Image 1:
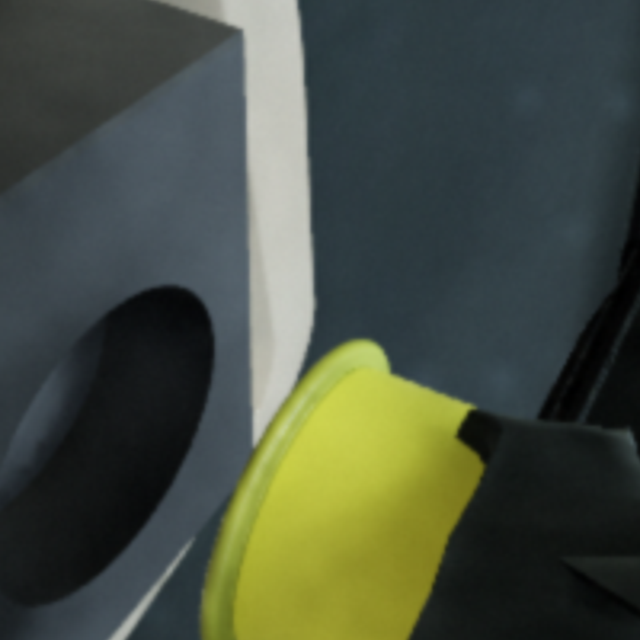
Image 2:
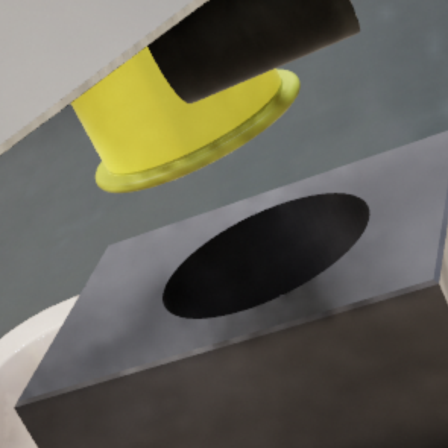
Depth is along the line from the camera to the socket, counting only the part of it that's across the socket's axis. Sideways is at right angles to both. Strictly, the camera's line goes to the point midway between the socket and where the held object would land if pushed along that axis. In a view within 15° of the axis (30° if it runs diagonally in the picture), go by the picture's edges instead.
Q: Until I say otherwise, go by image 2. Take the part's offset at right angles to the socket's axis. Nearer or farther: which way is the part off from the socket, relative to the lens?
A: Farther

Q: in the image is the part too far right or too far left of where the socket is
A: too far left

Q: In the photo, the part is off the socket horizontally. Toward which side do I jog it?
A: The right side

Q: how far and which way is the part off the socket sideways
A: 1.0 mm left
